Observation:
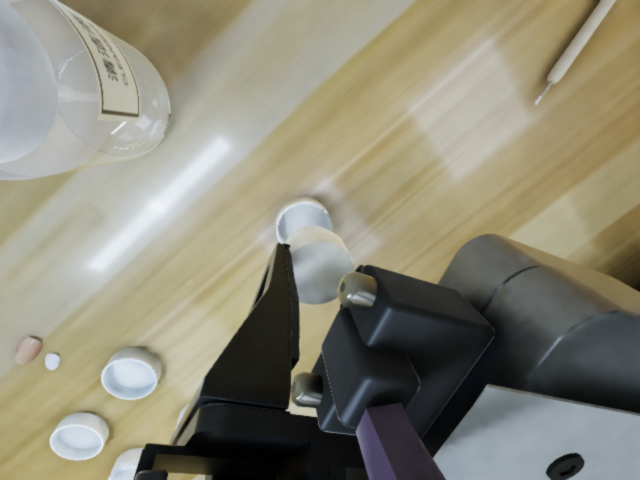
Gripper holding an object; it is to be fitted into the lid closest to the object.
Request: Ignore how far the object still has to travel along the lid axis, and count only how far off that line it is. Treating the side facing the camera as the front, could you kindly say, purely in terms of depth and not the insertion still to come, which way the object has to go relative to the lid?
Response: Toward the front
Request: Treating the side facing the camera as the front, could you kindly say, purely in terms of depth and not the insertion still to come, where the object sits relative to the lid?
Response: Behind it
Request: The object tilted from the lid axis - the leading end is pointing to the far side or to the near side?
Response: near side
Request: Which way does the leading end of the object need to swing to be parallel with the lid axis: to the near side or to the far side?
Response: far side
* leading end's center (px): (310, 251)
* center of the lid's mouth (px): (304, 229)
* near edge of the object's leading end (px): (303, 226)
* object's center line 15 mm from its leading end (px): (315, 265)
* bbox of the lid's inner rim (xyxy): [278, 203, 330, 253]
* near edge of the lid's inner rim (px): (296, 204)
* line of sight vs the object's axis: 28 deg
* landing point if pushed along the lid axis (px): (305, 233)
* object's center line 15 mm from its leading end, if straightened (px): (314, 263)
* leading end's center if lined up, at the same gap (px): (309, 246)
